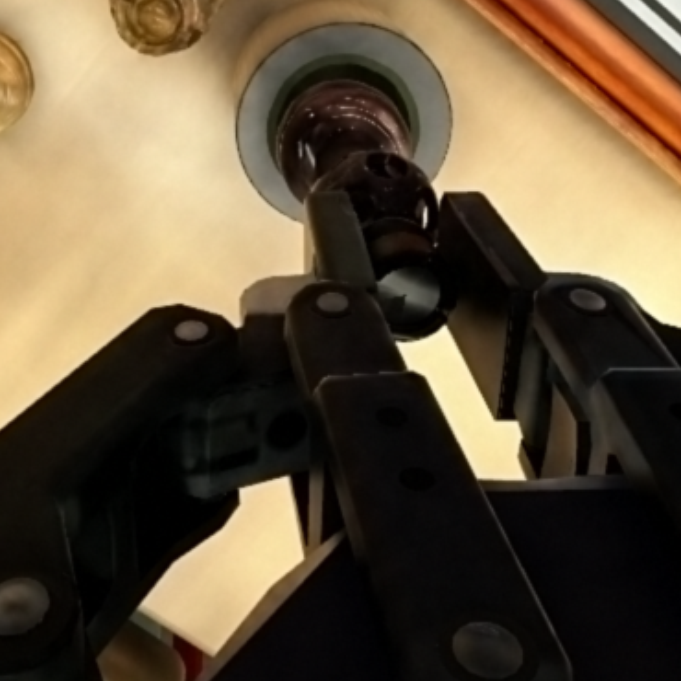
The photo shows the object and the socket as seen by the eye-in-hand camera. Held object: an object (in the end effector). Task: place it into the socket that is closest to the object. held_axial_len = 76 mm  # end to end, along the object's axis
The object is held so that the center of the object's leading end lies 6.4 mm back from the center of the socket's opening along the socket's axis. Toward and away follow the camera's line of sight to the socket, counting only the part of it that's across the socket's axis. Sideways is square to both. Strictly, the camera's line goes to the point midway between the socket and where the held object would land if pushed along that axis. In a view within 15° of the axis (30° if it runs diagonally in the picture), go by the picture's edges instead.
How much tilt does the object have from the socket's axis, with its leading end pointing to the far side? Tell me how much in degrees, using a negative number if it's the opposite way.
-1
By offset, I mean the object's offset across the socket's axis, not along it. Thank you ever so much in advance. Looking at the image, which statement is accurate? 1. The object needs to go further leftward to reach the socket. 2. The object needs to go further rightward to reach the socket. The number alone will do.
2
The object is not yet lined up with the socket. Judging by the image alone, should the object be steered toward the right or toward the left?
Toward the right
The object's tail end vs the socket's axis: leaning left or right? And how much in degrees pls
1° right
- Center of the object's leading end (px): x=340, y=142
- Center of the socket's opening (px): x=344, y=130
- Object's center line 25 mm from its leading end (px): x=358, y=178
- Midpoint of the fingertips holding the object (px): x=390, y=239
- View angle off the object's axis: 19°
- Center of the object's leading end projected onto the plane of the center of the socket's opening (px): x=337, y=134
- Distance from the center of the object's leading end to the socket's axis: 1.9 mm
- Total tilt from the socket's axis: 1°
